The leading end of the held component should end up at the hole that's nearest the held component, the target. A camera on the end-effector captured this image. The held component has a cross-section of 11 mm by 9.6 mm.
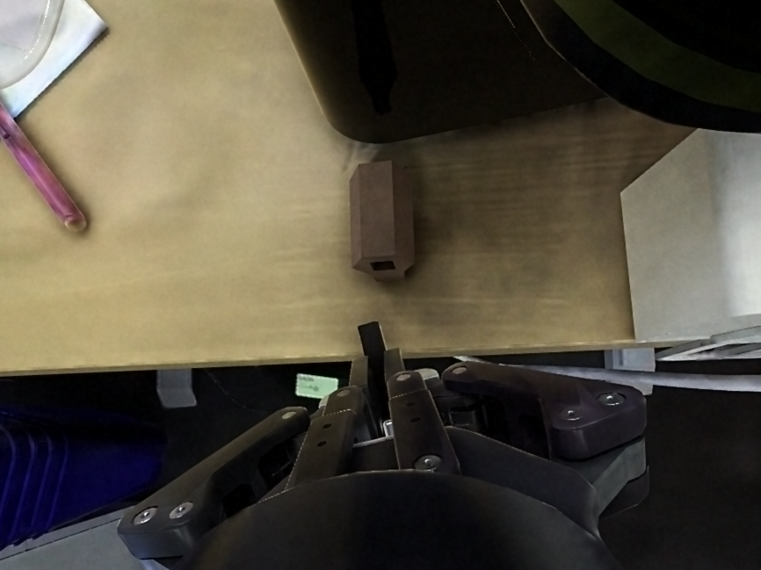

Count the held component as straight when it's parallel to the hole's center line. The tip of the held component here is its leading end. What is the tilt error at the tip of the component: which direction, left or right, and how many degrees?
Left, 12°
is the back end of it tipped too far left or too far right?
right
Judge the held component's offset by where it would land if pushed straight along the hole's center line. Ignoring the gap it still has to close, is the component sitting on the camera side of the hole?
Yes
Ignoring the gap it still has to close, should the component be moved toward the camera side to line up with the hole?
No
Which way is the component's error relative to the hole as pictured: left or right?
Left
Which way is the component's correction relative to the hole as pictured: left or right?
Right
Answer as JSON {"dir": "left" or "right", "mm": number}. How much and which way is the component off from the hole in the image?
{"dir": "left", "mm": 7}
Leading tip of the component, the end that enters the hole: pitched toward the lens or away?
Away
